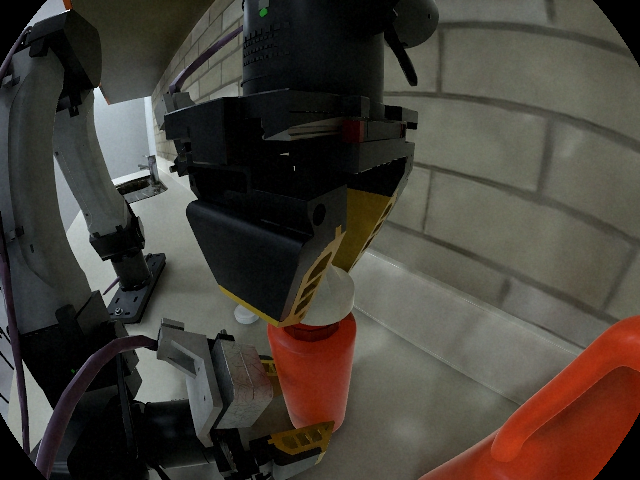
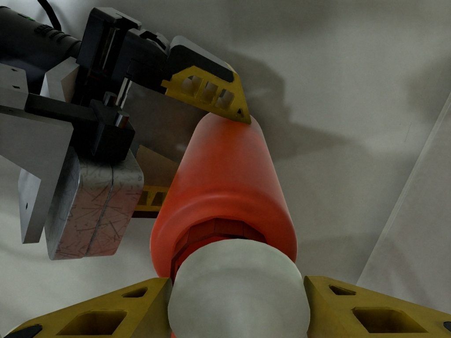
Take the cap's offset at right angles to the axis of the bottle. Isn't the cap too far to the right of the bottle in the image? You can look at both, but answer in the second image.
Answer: Yes

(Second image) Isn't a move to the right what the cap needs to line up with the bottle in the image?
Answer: No

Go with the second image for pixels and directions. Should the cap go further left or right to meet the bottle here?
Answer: left

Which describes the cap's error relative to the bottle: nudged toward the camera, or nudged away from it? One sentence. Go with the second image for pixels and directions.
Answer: It's nudged away from the camera.

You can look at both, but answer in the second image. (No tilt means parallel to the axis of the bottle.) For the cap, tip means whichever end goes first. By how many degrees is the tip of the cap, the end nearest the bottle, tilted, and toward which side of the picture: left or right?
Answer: 2° to the right

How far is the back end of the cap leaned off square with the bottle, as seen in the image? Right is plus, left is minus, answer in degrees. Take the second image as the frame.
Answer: -2°
